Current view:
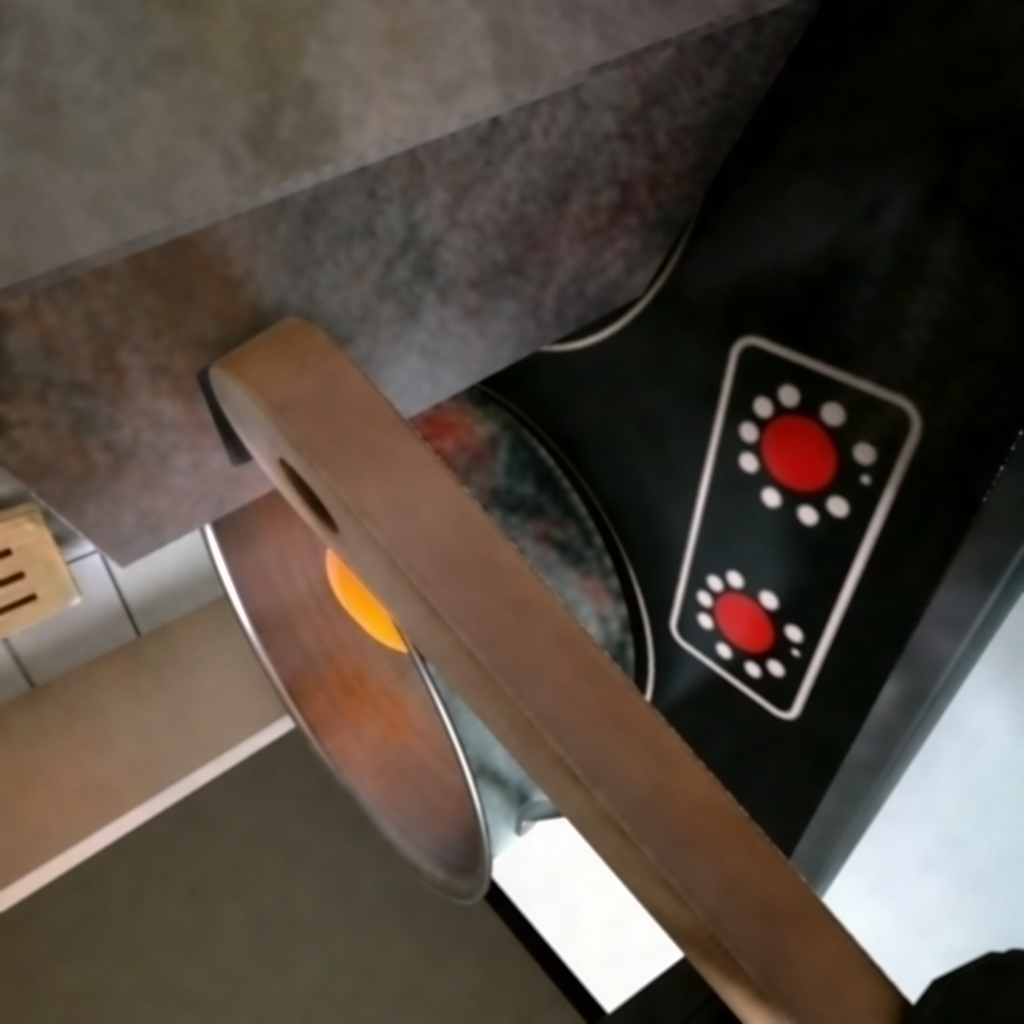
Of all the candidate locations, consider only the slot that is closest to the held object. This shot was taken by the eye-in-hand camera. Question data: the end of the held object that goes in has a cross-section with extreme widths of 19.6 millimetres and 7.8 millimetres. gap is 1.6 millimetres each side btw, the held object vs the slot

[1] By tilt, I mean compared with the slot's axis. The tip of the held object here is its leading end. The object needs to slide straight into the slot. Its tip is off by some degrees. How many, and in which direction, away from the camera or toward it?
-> 3 degrees, toward the camera.

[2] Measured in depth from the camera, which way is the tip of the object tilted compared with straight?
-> Toward the camera

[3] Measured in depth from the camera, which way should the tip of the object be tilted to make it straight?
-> Away from the camera

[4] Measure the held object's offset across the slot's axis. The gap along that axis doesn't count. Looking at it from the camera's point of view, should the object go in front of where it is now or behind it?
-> behind

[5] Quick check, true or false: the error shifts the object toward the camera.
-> True

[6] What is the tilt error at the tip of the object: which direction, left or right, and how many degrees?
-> Left, 8°

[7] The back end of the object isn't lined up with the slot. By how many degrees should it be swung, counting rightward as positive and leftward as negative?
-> -8°

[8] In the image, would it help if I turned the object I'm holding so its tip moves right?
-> Yes
